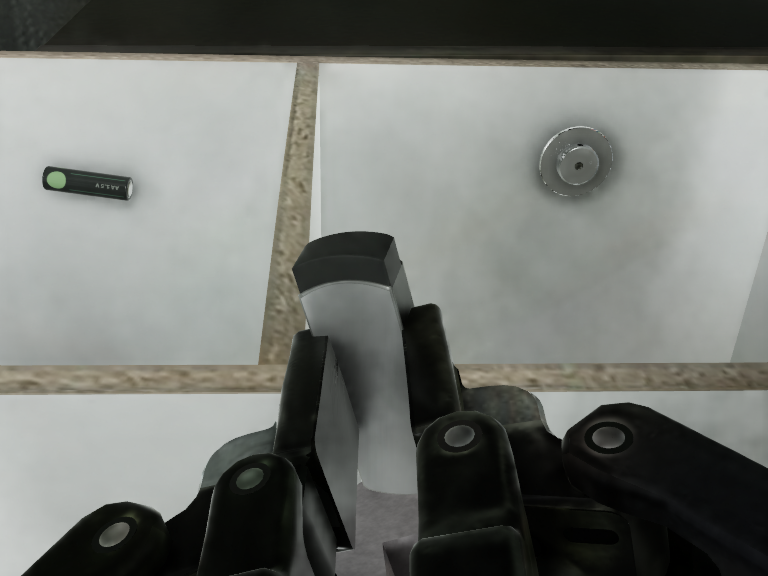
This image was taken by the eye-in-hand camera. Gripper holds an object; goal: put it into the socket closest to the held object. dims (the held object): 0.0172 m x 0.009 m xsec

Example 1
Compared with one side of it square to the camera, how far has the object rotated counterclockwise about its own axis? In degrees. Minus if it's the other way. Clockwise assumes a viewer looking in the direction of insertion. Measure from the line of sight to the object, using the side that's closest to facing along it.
-24
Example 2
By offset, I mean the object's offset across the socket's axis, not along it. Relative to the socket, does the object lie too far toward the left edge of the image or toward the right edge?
It lies too far toward the right edge.
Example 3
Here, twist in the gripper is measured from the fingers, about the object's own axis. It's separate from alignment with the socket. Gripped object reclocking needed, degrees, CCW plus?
+14°
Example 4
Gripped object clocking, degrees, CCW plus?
-14°
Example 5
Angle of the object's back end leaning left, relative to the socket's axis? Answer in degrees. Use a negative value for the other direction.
-1
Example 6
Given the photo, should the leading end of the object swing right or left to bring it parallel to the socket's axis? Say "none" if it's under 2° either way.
none
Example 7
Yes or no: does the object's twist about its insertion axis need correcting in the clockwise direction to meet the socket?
No
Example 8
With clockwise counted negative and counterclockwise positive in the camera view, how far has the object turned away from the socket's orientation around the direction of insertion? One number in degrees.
-19°
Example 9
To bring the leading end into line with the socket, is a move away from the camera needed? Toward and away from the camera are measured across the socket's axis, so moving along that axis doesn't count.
Yes
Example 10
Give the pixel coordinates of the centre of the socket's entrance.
(427, 550)
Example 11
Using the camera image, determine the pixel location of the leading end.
(411, 479)
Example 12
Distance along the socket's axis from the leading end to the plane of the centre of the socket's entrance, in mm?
26 mm
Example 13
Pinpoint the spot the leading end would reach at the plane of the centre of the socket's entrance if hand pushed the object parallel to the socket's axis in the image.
(438, 563)
